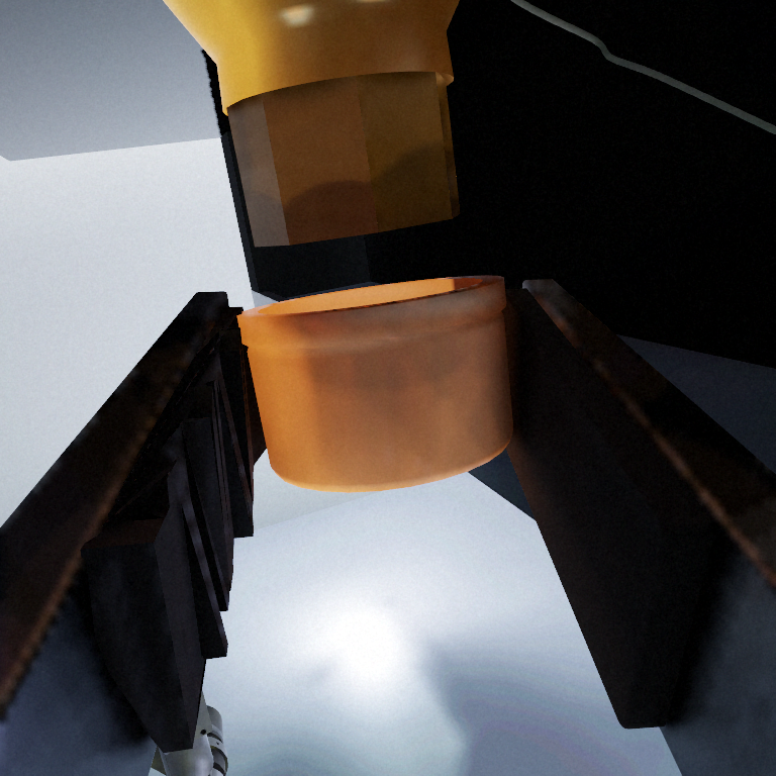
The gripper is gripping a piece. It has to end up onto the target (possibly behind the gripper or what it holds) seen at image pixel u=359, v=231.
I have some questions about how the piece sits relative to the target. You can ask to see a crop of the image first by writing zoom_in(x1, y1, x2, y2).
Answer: zoom_in(210, 120, 600, 510)
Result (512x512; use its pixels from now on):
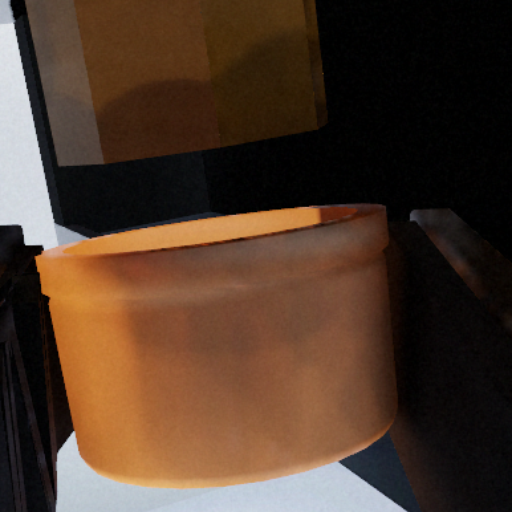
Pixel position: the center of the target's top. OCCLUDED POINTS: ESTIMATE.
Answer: (195, 145)
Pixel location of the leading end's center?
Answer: (209, 228)
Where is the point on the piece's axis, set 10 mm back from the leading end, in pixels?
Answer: (225, 337)
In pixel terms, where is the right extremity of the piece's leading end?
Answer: (382, 204)
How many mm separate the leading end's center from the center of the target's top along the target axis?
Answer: 7.0 mm
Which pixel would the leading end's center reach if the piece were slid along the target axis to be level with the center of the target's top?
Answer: (197, 148)
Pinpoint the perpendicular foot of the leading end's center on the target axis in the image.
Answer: (207, 220)
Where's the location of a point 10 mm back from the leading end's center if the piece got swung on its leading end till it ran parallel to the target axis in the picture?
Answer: (226, 335)
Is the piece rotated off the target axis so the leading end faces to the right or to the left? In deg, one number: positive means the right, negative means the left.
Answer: +0.5
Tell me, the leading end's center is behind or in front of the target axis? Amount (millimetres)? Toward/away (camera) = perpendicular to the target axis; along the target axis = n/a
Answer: Unclear from this view: probably between 13.0 mm in front and 3.0 mm in front. I'd look again from closer, or from another side.
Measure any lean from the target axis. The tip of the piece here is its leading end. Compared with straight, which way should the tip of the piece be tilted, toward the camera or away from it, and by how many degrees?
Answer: Toward the camera, 4.3°
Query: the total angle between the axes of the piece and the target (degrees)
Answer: 4.3°
